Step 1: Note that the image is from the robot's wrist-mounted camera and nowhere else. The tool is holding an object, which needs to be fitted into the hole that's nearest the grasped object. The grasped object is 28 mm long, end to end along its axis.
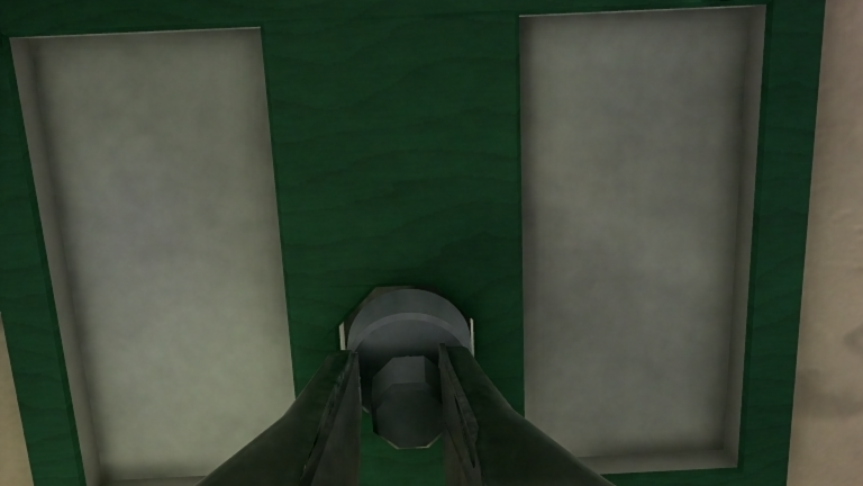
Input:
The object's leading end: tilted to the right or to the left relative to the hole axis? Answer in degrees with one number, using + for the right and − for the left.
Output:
-1
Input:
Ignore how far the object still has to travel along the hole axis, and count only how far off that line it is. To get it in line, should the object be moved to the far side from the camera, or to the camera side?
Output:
To the far side from the camera, 3.1 mm.
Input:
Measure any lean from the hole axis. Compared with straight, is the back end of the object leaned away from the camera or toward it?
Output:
Away from the camera
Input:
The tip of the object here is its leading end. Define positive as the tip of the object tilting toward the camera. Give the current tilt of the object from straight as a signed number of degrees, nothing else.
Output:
8
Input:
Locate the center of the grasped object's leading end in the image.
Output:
[409, 342]
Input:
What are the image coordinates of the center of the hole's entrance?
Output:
[407, 350]
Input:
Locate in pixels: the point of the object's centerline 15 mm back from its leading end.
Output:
[410, 380]
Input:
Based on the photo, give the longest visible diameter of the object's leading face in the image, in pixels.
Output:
122
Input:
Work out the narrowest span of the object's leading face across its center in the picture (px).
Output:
107
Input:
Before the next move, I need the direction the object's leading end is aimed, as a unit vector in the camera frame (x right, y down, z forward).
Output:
[-0.04, -0.37, 0.93]
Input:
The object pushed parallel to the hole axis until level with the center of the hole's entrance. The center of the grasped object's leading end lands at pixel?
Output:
[409, 337]
